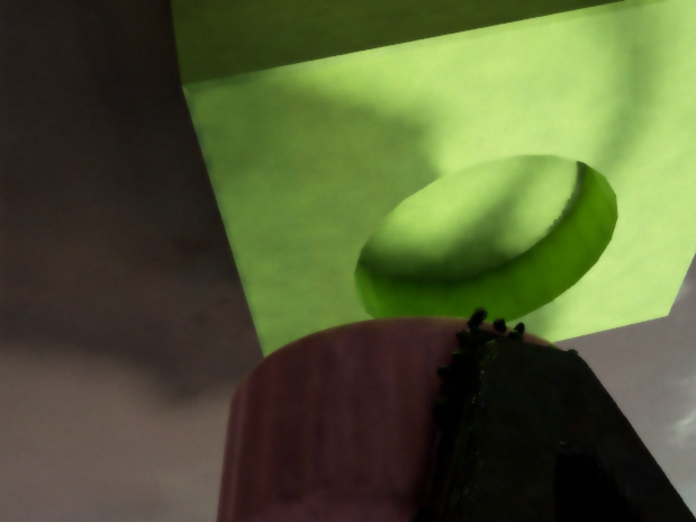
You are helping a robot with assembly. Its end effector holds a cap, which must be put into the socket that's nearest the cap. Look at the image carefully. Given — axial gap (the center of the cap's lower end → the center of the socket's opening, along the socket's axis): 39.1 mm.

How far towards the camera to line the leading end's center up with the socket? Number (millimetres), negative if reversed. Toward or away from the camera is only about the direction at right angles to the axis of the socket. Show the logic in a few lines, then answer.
Leading end at [412, 406], socket at [486, 256]
Gap along the axis ≈ 39.1 mm
Pushed straight in, it lands at [355, 216]
Its miss has a component of 82.4 px towards the camera
Scale that way ≈ 3.24 px/mm
Offset = 82.4 / 3.24 = 25.4 mm
So: -25.4
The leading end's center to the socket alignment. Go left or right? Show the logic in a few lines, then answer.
Leading end at [412, 406], socket at [486, 256]
Gap along the axis ≈ 39.1 mm
Pushed straight in, it lands at [355, 216]
Its miss has a component of 109.4 px left
Scale that way ≈ 5.27 px/mm
Offset = 109.4 / 5.27 = 20.8 mm
So: Right
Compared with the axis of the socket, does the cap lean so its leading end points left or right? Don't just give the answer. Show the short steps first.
Leading end at [412, 406]
10 mm back along its center line: [415, 470]
If it were straight, that would be at [430, 468]
The difference has a component of 15.3 px left
At about 7.06 px/mm, that's 15.3 / 7.06 = 2.2 mm
Its back end leans asin(2.2 / 10) = 13° that way, so its leading end points right
So: Right
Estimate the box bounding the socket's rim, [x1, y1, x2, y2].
[353, 154, 618, 336]
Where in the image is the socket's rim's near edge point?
[463, 167]
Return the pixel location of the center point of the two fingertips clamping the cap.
[409, 430]
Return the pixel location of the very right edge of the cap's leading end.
[592, 382]
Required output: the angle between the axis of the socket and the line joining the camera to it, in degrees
55
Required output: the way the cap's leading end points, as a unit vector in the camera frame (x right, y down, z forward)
[0.00, -0.80, 0.60]
